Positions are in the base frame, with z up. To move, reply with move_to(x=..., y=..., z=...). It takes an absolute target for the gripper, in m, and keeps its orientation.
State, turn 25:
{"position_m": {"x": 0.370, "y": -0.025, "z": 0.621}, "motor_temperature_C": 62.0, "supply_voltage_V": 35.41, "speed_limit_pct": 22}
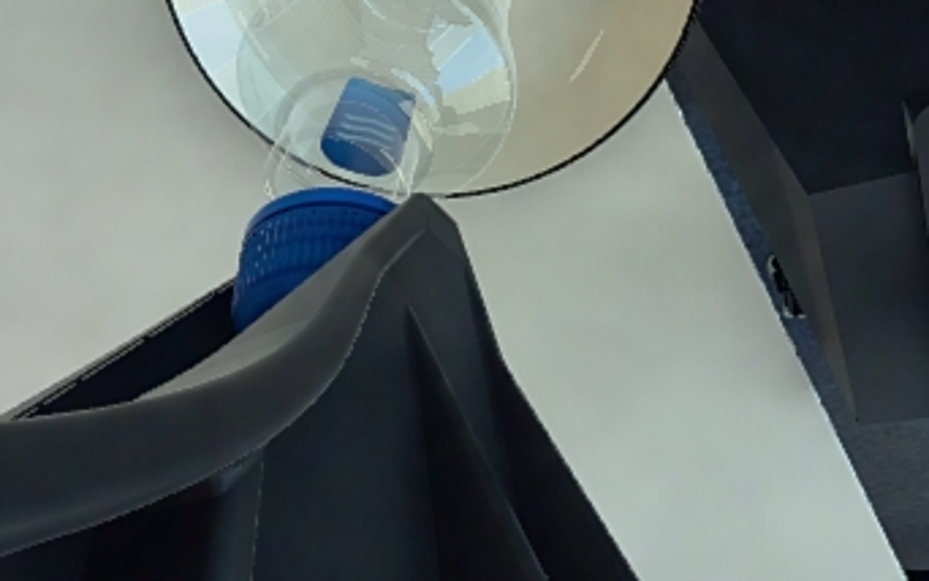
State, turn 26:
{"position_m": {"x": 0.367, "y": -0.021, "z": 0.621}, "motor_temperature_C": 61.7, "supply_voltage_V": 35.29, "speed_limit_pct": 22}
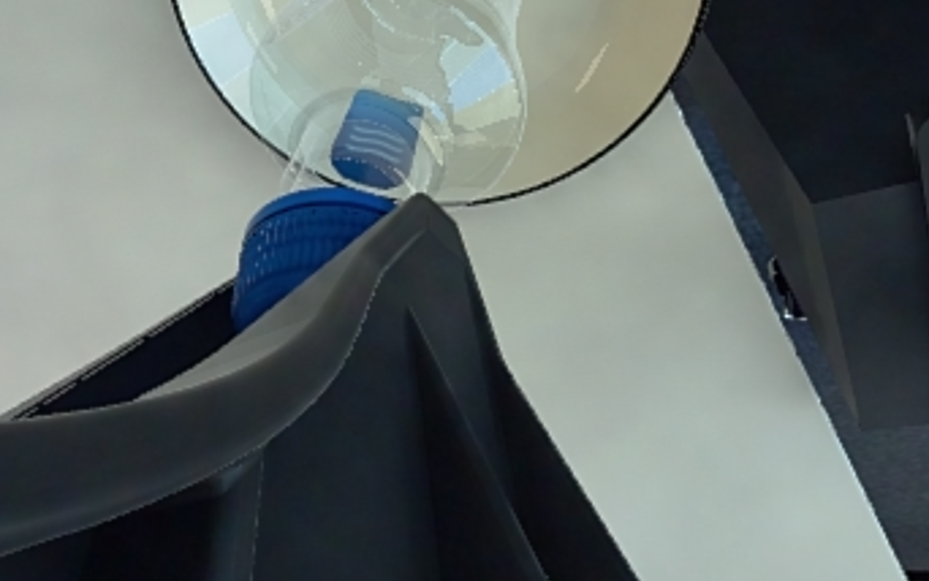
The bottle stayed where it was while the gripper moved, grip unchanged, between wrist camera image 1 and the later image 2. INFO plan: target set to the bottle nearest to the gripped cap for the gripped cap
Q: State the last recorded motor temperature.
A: 61.7 C
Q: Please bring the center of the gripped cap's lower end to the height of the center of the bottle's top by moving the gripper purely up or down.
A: move_to(x=0.367, y=-0.021, z=0.614)
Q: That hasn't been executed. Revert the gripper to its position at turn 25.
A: move_to(x=0.370, y=-0.025, z=0.621)
